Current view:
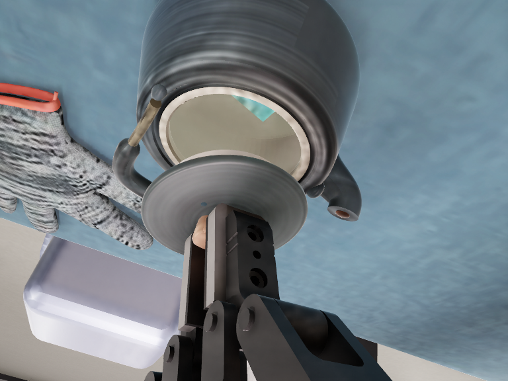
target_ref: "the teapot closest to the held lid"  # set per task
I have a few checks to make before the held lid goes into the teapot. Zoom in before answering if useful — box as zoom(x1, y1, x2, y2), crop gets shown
zoom(120, 60, 380, 320)
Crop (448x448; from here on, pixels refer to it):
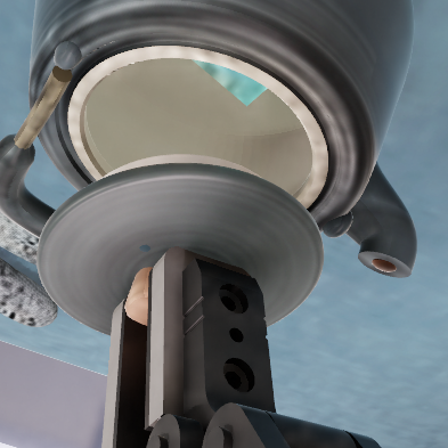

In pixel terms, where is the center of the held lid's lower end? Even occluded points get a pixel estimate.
(182, 229)

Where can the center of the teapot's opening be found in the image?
(195, 154)

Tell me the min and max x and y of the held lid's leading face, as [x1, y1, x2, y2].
[74, 153, 287, 290]

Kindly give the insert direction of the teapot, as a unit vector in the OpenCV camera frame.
[0.19, -0.78, 0.60]

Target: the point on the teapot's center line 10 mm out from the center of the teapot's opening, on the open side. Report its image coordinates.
(185, 187)

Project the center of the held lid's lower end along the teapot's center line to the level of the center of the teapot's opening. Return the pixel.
(194, 187)

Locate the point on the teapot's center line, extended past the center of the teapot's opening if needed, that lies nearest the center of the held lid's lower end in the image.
(182, 197)

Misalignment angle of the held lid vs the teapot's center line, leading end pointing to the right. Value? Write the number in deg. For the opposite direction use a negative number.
-13

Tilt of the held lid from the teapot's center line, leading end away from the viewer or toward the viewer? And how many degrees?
Away, 6°

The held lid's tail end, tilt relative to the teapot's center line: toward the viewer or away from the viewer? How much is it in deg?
Toward, 6°

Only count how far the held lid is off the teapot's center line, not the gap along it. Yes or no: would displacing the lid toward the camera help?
Yes

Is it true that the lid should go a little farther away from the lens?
No
